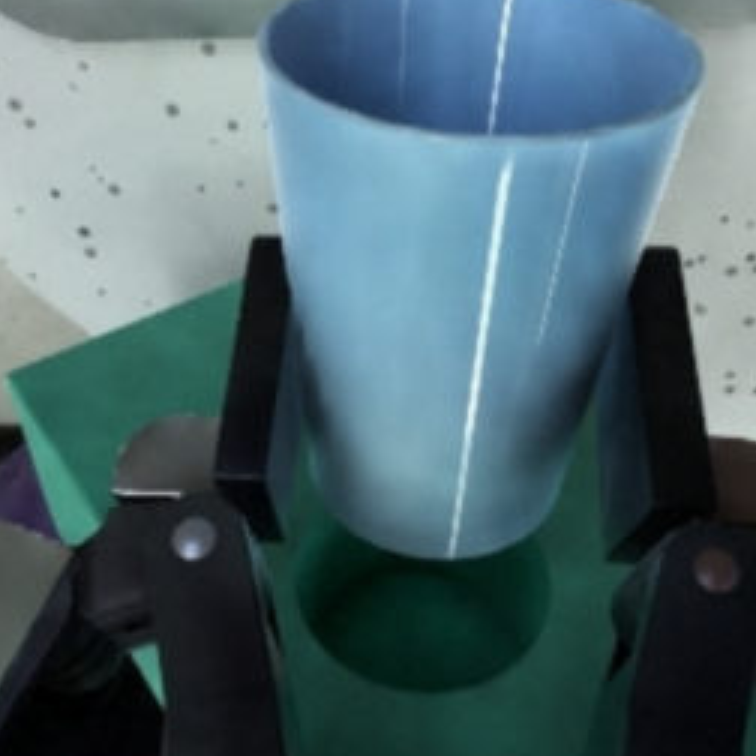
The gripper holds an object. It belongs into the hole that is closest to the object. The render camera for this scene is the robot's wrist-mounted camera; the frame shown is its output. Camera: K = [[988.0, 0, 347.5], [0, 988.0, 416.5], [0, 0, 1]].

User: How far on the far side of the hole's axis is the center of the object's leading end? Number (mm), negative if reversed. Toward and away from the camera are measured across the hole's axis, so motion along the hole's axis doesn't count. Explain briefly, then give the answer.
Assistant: Leading end at (434, 467), hole at (421, 574)
Gap along the axis ≈ 24.6 mm
Pushed straight in, it lands at (422, 559)
Its miss has a component of 15.1 px to the far side
Scale that way ≈ 4.85 px/mm
Offset = 15.1 / 4.85 = 3.1 mm
=> +3.1

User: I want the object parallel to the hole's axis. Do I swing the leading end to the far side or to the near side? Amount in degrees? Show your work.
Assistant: If it were straight, the object would be seen about 40° from end-on
It's seen about 46° from end-on
Its tail end leans 46 - 40 = 6° to the far side, so its leading end points to the near side
=> 6° to the far side

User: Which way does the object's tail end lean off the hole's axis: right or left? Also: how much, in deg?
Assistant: 1° left
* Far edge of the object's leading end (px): (443, 388)
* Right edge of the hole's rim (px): (551, 592)
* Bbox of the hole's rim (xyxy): [293, 475, 551, 692]
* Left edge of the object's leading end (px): (312, 453)
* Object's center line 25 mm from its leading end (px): (447, 337)
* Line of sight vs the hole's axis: 34°
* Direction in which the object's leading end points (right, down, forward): [-0.01, 0.75, 0.67]
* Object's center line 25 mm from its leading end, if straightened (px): (448, 348)
